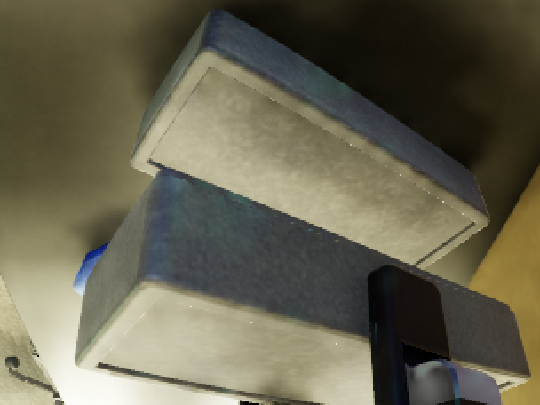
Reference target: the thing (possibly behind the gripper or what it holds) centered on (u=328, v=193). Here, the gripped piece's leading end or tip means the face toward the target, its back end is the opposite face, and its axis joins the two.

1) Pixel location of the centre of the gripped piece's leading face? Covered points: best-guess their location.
(326, 292)

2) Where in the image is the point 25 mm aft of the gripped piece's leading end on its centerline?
(334, 373)

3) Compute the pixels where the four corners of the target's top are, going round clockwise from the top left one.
(204, 42), (496, 221), (401, 286), (124, 165)

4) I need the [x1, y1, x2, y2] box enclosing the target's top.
[124, 42, 496, 286]

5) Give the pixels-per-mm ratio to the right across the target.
2.9

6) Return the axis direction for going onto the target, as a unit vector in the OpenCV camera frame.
[-0.07, -0.78, 0.62]

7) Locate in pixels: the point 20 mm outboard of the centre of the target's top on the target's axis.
(333, 238)

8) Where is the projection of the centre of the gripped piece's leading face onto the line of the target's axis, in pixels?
(338, 291)

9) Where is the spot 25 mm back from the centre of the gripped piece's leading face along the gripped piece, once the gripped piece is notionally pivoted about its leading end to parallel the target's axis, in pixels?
(334, 370)

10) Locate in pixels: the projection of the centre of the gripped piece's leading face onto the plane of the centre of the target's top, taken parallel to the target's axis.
(317, 194)

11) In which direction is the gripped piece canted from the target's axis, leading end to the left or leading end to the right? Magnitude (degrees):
0°

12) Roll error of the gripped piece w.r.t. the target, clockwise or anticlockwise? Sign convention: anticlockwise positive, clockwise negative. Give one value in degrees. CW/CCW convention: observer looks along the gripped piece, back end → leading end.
0

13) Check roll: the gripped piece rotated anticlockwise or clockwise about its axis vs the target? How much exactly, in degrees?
0°

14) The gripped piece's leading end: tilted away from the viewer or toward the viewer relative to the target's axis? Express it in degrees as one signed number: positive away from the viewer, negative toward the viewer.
-5
